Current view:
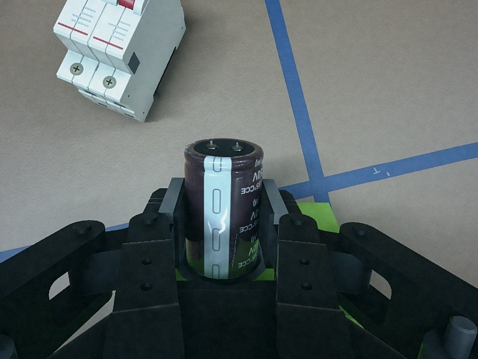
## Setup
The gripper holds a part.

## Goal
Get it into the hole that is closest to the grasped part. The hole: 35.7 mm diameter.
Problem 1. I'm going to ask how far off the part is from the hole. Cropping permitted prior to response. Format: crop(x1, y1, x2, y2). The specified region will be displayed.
crop(180, 109, 430, 359)
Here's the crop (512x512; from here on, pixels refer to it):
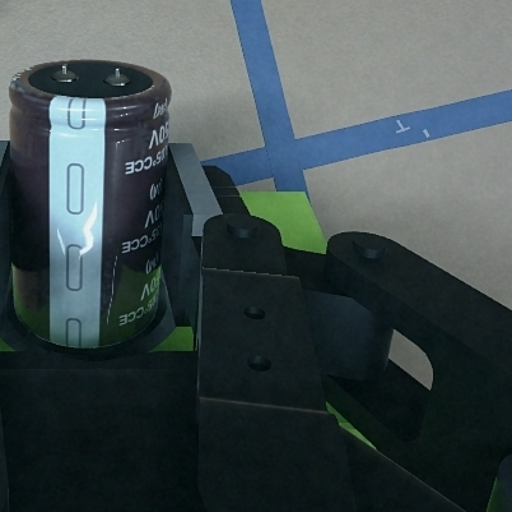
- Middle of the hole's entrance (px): x=87, y=297
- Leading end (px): x=86, y=305
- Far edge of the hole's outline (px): x=85, y=251
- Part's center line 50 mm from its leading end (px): x=90, y=80
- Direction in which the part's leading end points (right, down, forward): [-0.04, 0.93, 0.37]
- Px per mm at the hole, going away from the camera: 2.9
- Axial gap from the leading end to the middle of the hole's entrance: 1.7 mm
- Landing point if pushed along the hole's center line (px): x=86, y=311
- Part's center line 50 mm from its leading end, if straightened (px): x=76, y=87

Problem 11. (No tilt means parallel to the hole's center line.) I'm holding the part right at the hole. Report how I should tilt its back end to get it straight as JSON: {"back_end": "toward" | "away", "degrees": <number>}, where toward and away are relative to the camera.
{"back_end": "toward", "degrees": 5}

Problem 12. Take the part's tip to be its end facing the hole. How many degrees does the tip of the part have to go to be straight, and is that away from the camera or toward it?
5°, away from the camera

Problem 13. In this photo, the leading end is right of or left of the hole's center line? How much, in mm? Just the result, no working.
Left, 0.3 mm

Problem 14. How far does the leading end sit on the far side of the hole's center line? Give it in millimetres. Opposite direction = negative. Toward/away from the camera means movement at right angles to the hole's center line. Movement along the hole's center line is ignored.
-4.7

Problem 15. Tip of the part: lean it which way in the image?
Right

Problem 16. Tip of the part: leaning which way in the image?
Left
